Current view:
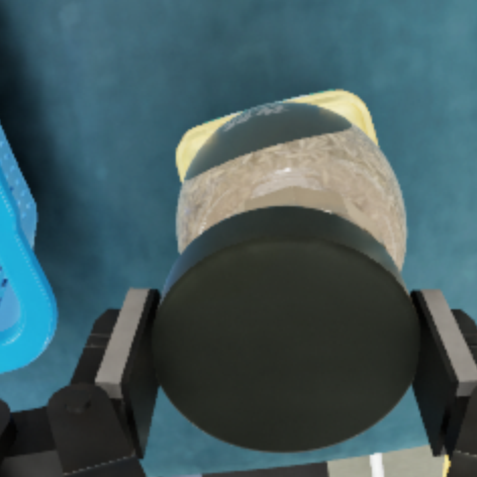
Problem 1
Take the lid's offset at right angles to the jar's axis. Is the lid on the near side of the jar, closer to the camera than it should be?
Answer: Yes
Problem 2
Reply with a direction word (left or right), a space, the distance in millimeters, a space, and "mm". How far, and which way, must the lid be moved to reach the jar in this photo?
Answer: right 5 mm
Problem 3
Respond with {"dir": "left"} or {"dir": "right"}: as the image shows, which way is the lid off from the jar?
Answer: {"dir": "left"}
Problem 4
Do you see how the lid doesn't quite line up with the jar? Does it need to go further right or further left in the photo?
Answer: It needs to go further right.
